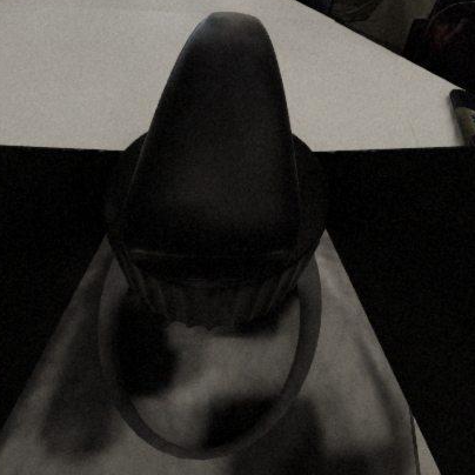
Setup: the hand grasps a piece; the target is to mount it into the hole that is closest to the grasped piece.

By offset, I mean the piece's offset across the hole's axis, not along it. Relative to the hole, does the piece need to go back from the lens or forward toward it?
Forward toward the lens, 15.1 mm.
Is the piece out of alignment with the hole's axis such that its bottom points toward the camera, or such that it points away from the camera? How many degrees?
toward, 8°
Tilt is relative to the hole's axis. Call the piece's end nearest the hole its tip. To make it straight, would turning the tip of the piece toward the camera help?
No
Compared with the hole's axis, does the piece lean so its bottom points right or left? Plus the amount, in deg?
right, 2°
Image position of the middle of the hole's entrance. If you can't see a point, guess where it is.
(219, 264)
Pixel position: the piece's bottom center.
(221, 206)
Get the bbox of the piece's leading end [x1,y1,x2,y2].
[118, 147, 312, 331]
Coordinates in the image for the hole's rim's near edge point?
(198, 460)
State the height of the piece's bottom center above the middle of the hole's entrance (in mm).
10.2 mm
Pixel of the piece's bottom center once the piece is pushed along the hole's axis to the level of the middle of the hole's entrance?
(220, 219)
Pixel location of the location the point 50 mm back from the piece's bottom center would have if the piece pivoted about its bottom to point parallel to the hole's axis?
(232, 98)
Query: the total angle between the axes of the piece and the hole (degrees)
9°
